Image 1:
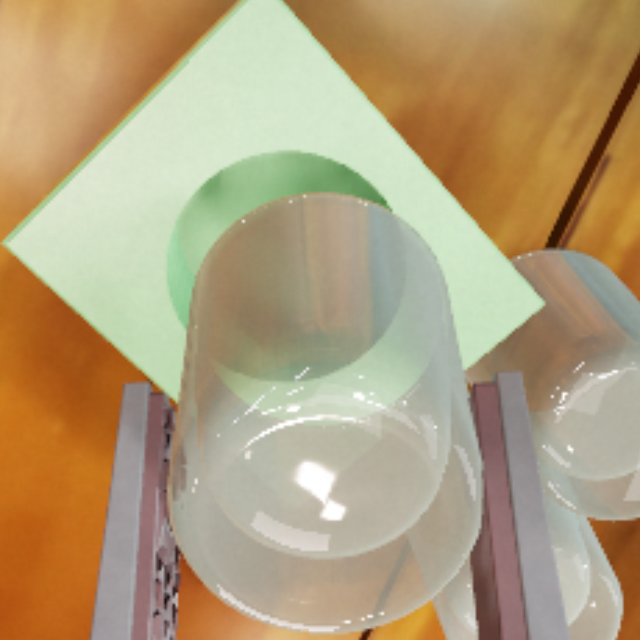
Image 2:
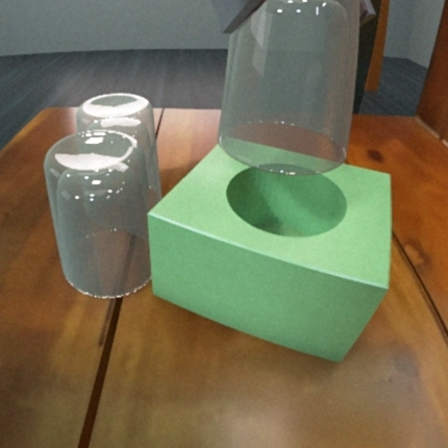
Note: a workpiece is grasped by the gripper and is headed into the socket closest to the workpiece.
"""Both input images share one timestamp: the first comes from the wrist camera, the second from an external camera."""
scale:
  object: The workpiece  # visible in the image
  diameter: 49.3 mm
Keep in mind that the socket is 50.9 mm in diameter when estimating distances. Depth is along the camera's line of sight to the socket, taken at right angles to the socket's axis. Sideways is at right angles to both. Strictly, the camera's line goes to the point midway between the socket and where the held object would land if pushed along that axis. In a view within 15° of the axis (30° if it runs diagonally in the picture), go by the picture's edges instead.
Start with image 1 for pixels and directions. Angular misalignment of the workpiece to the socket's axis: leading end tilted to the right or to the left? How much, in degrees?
right, 3°

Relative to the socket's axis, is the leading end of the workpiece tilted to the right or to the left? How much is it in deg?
right, 3°

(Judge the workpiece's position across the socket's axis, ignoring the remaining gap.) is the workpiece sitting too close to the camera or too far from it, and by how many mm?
too far from the camera, 2.7 mm

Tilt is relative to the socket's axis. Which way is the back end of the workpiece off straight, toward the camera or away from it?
Away from the camera, by 3°.

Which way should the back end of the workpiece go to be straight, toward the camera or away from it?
Toward the camera, by 3°.

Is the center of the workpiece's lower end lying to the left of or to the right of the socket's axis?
right

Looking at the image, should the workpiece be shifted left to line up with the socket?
Yes
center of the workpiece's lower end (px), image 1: [320, 317]
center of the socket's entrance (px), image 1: [287, 272]
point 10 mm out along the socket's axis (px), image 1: [289, 286]
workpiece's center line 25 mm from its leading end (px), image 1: [321, 376]
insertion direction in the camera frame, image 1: [-0.05, -0.38, 0.92]
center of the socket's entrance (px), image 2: [287, 195]
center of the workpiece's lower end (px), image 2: [282, 145]
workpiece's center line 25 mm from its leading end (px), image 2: [290, 79]
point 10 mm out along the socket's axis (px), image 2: [291, 174]
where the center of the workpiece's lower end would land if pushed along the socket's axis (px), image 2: [274, 195]
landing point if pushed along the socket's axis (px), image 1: [312, 280]
